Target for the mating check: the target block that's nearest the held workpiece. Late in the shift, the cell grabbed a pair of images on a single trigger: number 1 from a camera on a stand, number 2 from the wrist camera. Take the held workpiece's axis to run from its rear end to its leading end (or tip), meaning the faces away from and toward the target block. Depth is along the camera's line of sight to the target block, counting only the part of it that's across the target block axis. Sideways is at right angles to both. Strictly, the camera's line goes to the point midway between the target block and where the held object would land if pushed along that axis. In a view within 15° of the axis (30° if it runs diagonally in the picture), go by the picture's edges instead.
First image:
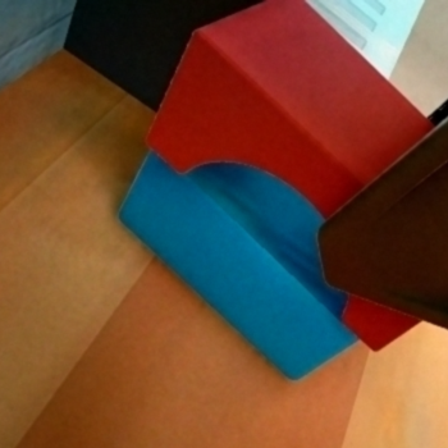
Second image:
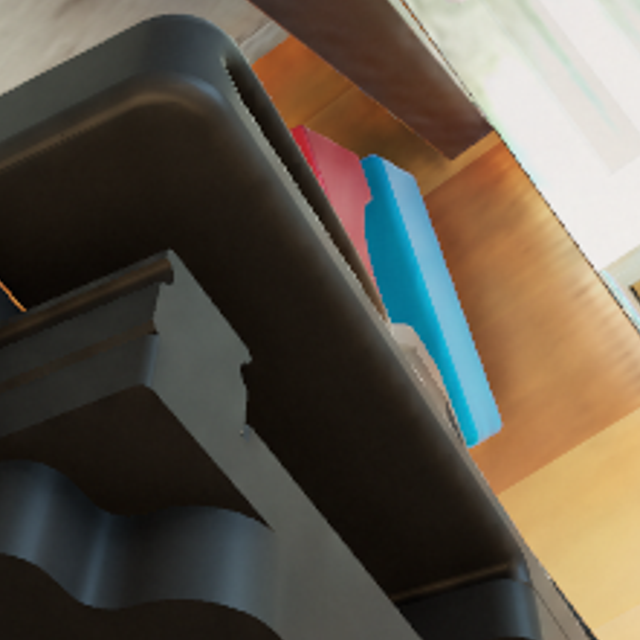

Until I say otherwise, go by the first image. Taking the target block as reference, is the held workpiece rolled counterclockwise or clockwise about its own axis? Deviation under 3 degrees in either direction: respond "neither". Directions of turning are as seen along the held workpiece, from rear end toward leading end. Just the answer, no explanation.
neither
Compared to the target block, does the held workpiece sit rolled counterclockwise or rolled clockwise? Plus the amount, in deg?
counterclockwise, 1 degree
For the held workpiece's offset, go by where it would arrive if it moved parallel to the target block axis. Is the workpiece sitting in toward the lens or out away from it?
in
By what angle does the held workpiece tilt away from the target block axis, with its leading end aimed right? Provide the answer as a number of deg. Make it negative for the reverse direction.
1
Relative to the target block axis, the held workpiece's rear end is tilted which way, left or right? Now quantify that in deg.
left, 1 degree
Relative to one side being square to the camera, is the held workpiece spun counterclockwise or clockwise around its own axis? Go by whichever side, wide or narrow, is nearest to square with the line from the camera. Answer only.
clockwise
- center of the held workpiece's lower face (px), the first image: [300, 212]
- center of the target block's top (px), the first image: [297, 206]
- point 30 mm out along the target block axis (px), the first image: [376, 119]
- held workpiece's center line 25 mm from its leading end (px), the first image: [364, 139]
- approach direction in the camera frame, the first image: [-0.56, 0.50, 0.65]
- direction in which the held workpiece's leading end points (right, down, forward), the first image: [-0.55, 0.51, 0.67]
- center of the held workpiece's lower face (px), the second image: [338, 331]
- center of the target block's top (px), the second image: [353, 320]
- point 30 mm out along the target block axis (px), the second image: [297, 317]
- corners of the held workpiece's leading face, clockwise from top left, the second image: [222, 213], [357, 153], [469, 464], [319, 514]
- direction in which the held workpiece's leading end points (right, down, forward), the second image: [0.38, 0.10, 0.92]
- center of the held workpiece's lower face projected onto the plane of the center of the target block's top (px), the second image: [342, 331]
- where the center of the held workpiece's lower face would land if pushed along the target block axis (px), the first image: [295, 217]
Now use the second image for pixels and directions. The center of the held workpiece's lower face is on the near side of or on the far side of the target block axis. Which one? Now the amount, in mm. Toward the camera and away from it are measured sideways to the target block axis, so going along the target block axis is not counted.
far side, 2.1 mm
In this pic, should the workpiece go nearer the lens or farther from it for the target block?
Nearer
